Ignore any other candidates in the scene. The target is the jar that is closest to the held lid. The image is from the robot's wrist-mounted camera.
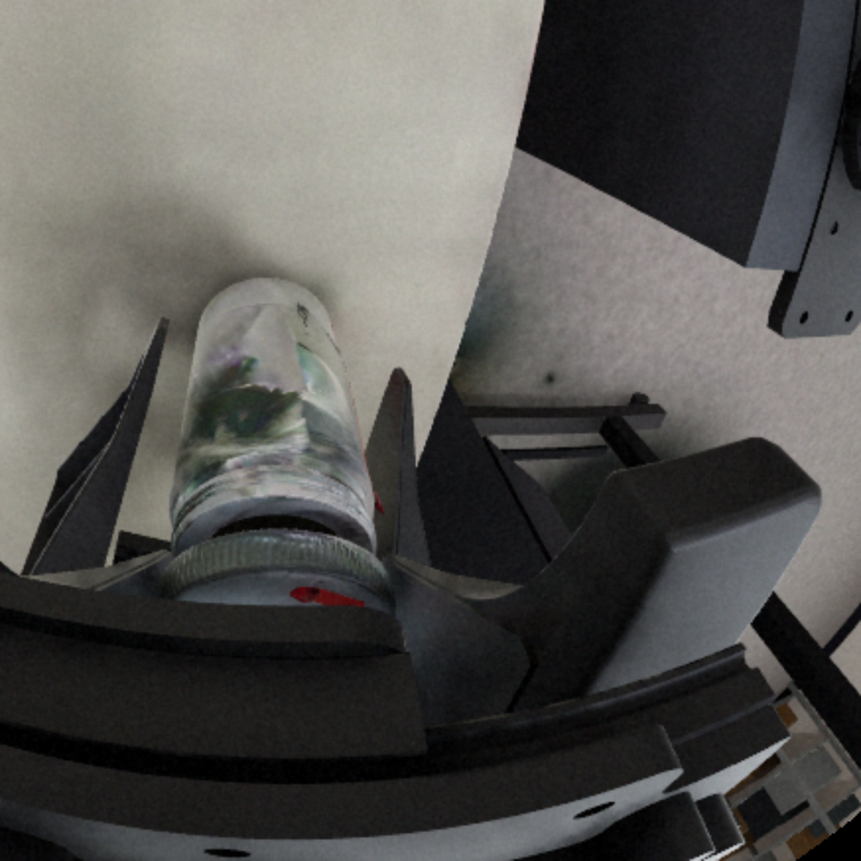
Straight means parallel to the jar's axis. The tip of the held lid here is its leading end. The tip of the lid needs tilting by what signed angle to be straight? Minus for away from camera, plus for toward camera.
-1.8°
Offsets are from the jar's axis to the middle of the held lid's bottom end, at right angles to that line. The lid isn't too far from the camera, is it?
Yes, it is.
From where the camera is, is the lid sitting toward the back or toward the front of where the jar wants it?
back
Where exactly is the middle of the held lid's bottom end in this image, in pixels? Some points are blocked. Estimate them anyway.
[274, 596]
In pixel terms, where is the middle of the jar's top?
[274, 562]
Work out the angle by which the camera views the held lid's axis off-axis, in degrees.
54.7°
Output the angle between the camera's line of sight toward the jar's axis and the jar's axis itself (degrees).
49.8°
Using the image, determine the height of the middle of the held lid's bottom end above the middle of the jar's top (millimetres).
3.0 mm
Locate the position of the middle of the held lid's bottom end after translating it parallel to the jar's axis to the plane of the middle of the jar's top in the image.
[274, 587]
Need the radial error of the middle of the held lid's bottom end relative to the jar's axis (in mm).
9.5 mm
